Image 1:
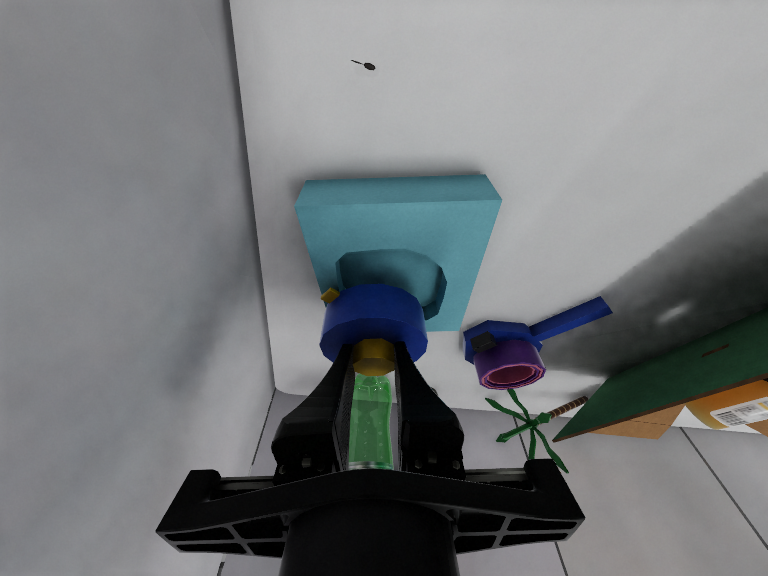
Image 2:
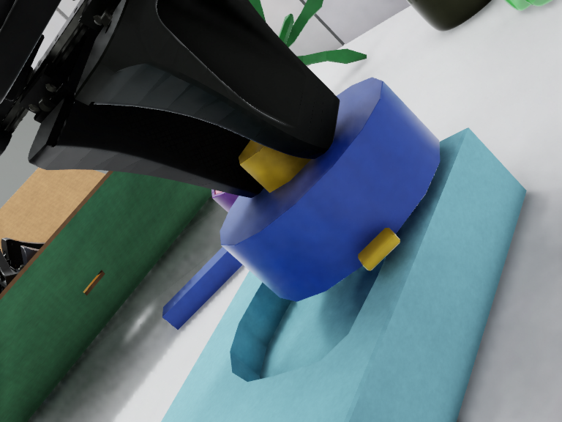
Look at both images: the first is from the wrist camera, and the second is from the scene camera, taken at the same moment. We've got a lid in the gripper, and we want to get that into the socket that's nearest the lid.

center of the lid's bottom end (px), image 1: (374, 316)
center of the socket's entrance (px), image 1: (392, 291)
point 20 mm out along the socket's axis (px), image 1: (393, 314)
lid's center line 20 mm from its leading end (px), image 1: (374, 340)
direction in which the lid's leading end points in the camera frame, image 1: [-0.02, -0.74, 0.67]
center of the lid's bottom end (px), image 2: (354, 215)
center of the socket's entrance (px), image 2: (308, 285)
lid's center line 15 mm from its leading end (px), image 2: (322, 184)
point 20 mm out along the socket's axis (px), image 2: (264, 245)
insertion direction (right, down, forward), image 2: [0.70, 0.65, 0.28]
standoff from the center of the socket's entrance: 4 mm
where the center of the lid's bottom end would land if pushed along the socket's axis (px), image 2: (361, 222)
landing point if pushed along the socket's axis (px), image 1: (374, 312)

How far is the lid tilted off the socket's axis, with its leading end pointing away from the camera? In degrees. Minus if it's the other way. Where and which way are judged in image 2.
-1

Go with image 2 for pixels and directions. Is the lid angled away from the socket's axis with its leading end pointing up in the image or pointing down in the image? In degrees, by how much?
0°
